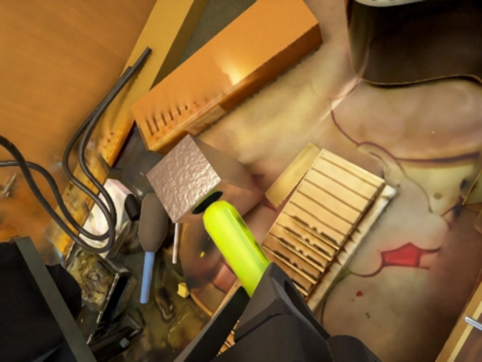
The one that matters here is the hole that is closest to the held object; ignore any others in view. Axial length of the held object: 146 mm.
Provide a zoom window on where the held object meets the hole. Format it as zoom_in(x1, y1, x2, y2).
zoom_in(150, 170, 290, 310)
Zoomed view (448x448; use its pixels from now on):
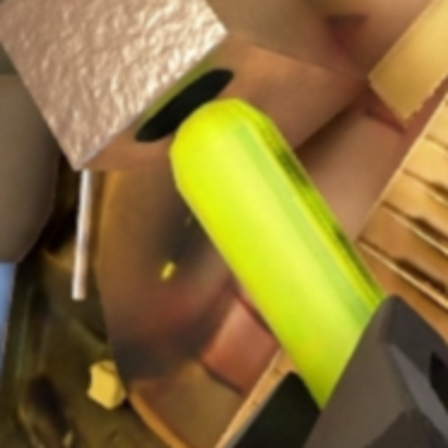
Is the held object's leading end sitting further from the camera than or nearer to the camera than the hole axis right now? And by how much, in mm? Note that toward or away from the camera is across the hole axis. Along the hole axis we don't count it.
4 mm further
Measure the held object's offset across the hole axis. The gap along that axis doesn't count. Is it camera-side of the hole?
No.
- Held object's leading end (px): [200, 116]
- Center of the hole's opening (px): [184, 106]
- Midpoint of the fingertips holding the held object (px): [360, 357]
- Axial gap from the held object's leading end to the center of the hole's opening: 2 mm
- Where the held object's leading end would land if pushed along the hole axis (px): [194, 107]
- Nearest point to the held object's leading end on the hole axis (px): [190, 115]
